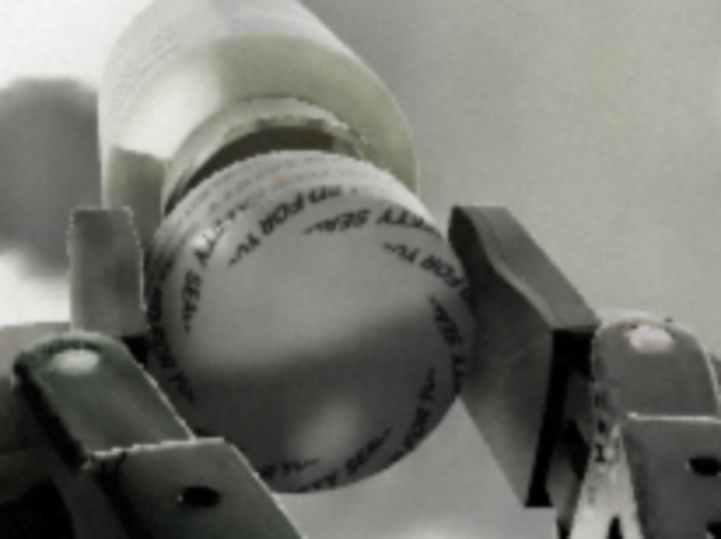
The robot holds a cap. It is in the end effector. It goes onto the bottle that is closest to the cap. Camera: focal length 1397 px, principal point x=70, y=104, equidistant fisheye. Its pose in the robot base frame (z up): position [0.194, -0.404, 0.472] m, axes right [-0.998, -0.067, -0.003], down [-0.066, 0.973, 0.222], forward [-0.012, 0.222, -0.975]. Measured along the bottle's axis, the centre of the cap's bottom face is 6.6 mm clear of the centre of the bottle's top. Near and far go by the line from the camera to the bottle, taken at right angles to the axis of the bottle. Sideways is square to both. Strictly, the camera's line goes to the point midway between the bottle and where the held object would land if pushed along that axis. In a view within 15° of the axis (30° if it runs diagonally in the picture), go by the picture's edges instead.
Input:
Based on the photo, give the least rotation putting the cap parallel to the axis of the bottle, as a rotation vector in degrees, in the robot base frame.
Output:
[4, 2, 0]

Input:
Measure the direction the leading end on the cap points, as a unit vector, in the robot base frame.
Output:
[0.03, -0.07, -1.00]

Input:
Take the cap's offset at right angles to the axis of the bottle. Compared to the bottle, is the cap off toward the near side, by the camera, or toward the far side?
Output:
Toward the far side, 4 mm.

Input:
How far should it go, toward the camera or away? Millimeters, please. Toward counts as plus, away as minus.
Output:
+4 mm

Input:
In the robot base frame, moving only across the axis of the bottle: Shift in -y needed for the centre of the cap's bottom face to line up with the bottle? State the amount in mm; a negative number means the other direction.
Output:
4

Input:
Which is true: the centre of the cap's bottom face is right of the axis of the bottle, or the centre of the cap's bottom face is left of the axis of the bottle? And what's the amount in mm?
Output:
left, 2 mm

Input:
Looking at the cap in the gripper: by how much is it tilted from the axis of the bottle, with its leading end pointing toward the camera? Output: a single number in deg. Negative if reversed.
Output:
4

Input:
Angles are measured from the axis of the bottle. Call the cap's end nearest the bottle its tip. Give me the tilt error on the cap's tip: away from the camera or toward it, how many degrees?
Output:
Toward the camera, 4°
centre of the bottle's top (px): x=285, y=239
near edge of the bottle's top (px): x=236, y=126
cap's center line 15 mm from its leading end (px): x=308, y=341
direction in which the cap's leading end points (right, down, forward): [-0.02, -0.29, 0.96]
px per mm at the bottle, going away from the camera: 7.2
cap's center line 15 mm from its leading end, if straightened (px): x=306, y=333
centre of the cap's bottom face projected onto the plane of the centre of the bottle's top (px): x=280, y=271
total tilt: 4°
